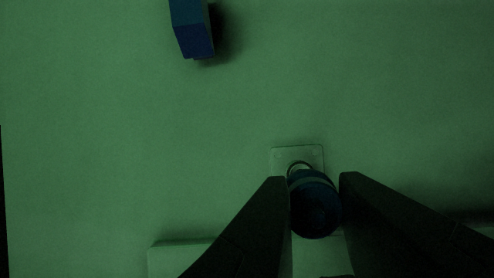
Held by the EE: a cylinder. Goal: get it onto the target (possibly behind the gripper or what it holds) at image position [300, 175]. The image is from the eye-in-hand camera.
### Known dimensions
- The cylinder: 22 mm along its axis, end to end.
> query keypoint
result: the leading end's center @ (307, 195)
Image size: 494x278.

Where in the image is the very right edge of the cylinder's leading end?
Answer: (336, 195)

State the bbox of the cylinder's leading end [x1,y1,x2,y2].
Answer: [278, 168, 335, 223]

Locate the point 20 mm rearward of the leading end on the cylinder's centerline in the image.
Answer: (316, 217)

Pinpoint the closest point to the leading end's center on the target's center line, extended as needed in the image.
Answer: (305, 179)

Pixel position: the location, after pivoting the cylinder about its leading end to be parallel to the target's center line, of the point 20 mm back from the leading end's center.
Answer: (315, 206)

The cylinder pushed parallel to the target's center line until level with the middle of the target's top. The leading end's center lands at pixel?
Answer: (302, 189)

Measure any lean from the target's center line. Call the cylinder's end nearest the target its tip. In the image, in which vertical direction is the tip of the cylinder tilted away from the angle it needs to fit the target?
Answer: Up

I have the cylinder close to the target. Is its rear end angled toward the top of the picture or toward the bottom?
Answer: Bottom

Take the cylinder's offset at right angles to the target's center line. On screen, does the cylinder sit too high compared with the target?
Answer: No

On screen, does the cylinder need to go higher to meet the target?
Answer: Yes

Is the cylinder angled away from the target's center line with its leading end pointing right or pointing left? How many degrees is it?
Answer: Left, 1.1°
